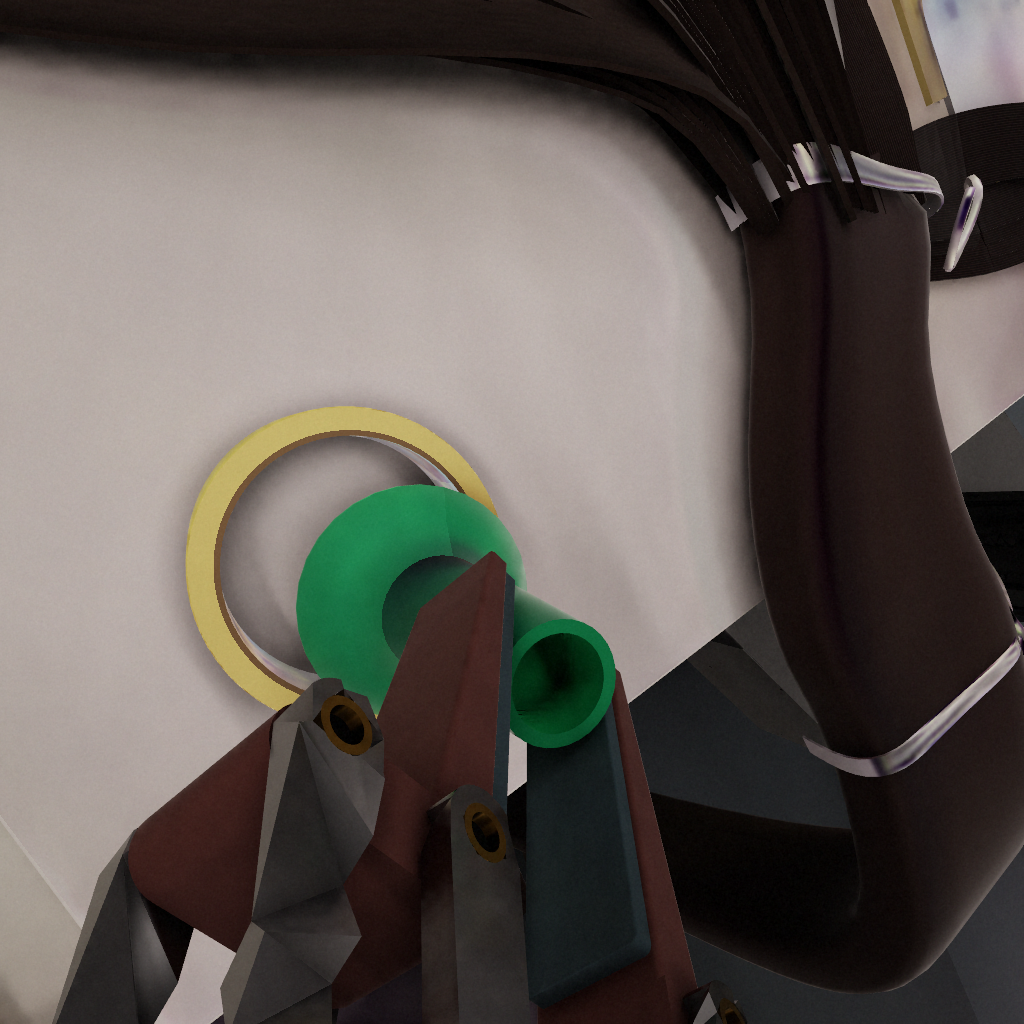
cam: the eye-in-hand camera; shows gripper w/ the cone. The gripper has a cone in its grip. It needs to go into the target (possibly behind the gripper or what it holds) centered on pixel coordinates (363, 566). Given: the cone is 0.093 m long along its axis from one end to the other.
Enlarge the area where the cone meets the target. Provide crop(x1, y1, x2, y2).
crop(120, 330, 690, 900)
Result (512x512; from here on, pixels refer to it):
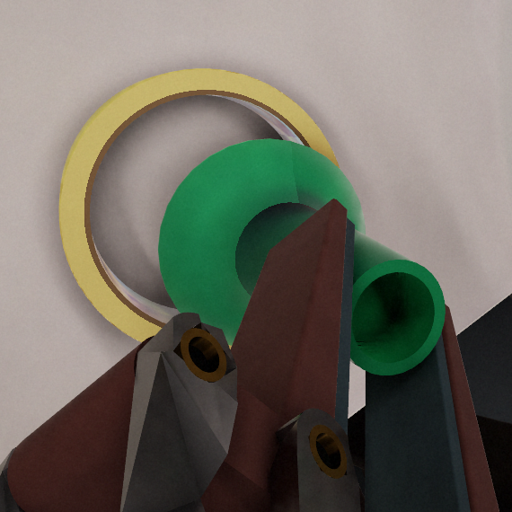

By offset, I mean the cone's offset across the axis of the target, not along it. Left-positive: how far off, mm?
-15.2 mm

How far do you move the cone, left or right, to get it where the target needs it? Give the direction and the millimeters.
15.2 mm left

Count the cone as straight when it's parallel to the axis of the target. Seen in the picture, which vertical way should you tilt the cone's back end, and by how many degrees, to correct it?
Up, 3°

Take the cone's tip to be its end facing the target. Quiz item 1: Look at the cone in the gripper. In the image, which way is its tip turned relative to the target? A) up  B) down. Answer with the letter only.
A

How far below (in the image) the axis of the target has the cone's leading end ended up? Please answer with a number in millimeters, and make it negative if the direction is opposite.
10.2
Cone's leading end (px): (266, 242)
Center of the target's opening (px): (218, 212)
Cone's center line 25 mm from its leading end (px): (288, 257)
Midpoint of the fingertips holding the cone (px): (360, 287)
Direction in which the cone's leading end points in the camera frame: [-0.39, -0.05, 0.92]
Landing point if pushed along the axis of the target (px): (263, 241)
